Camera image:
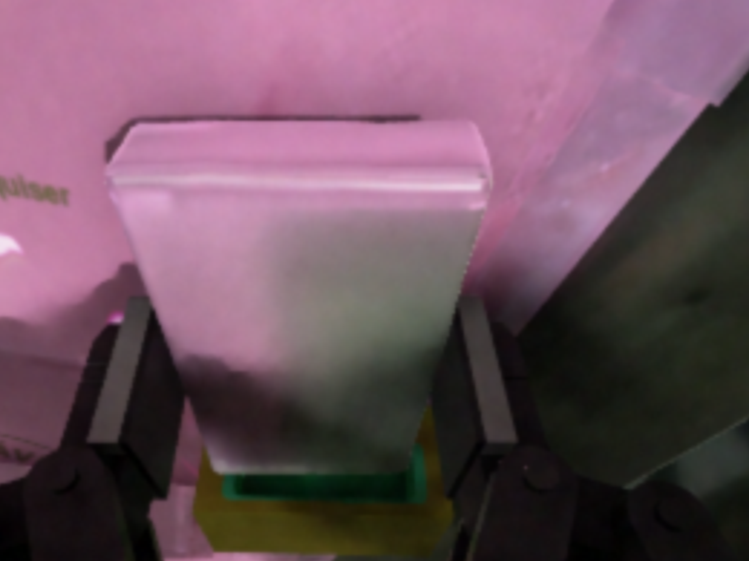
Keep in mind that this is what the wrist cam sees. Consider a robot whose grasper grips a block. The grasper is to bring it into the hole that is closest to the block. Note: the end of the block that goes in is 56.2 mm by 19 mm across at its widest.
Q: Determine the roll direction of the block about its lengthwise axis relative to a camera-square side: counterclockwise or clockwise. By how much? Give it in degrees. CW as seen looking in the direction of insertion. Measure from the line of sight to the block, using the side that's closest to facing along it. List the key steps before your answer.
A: Across its leading end, its midline runs from (217, 450) to (403, 449)
Square to the camera, that would run from (217, 453) to (402, 446)
So it's rolled about 2° clockwise
=> clockwise, 2 degrees
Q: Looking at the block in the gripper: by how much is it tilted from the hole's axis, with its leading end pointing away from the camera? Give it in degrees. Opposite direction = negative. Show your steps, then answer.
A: If it were straight, the block would be seen about 32° from end-on
It's seen about 35° from end-on
Its rear end leans 35 - 32 = 3° away from the camera, so its leading end points towards the camera
=> -3
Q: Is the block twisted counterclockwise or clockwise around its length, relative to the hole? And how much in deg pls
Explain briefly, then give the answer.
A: Across its leading end, its midline runs from (217, 450) to (403, 449)
Matched to the hole, that would run from (218, 448) to (403, 451)
So it's rolled about 1° counterclockwise
=> counterclockwise, 1 degree
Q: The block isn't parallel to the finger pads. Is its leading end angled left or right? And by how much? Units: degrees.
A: 0 degrees
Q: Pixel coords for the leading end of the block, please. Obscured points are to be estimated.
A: (310, 449)
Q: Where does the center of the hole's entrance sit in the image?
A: (325, 469)
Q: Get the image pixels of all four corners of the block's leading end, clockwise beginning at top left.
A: (221, 425), (400, 425), (406, 475), (214, 476)
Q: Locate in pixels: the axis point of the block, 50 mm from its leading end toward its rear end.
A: (305, 311)
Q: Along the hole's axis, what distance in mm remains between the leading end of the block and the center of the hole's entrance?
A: 12.9 mm
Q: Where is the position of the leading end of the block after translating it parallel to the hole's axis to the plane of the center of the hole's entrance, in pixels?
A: (310, 471)
